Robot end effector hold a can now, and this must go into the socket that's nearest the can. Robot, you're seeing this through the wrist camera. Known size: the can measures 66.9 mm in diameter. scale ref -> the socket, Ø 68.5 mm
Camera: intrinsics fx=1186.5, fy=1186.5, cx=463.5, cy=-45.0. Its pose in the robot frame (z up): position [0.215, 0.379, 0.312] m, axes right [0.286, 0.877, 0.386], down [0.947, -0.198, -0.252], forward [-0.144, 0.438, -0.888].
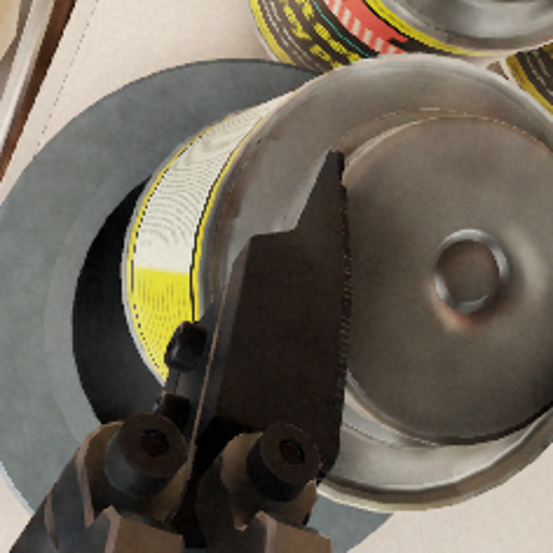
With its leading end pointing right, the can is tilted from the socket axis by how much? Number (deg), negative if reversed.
-1
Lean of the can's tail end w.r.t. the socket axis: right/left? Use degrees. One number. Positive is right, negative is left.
+1
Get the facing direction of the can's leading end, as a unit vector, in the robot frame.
[-0.04, 0.00, -1.00]
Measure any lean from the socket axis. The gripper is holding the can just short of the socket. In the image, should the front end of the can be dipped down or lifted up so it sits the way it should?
down
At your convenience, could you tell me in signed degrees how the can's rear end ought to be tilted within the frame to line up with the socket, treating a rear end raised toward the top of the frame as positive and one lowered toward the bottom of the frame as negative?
+2°
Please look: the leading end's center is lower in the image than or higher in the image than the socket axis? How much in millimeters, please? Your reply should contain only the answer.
higher, 9.6 mm
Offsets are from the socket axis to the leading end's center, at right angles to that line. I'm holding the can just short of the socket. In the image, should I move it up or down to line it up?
down
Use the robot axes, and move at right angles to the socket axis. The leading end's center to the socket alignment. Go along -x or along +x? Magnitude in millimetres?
+x, 6.8 mm
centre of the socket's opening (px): x=243, y=310
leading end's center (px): x=283, y=263
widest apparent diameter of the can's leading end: 331 px
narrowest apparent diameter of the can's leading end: 307 px
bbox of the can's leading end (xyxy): [120, 105, 429, 431]
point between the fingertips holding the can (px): x=453, y=223
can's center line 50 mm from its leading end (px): x=358, y=268
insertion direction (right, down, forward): [-0.39, 0.25, 0.89]
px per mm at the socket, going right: 4.7
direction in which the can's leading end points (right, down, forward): [-0.40, 0.21, 0.89]
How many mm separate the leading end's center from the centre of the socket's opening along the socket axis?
Unclear when looking along the axis: probably 0 to 9 mm. A look from the side would settle it.
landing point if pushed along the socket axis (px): x=280, y=263
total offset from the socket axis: 12.1 mm
